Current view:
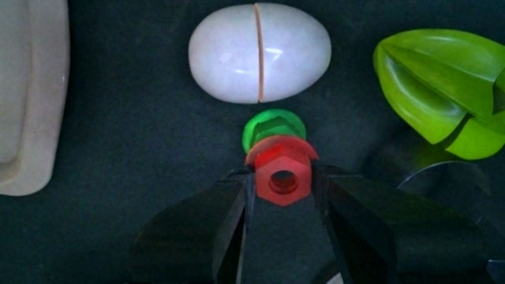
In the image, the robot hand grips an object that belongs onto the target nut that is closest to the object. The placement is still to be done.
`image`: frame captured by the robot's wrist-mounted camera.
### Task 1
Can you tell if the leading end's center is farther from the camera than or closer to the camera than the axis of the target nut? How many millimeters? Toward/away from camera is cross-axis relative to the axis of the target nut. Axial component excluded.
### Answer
Farther, 1.8 mm
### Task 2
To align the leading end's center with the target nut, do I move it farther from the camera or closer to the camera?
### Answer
Closer
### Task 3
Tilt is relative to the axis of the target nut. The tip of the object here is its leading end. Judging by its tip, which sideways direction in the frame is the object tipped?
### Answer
Right
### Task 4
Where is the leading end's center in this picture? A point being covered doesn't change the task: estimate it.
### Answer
[281, 165]
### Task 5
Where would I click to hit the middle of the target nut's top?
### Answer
[277, 149]
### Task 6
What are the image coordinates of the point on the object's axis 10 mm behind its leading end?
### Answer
[283, 178]
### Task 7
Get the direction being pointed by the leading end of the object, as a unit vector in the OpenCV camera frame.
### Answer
[0.02, -0.50, 0.87]
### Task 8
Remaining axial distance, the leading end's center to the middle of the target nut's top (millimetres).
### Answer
12.0 mm
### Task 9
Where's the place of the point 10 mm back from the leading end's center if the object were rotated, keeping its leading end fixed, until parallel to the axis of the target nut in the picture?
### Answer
[285, 178]
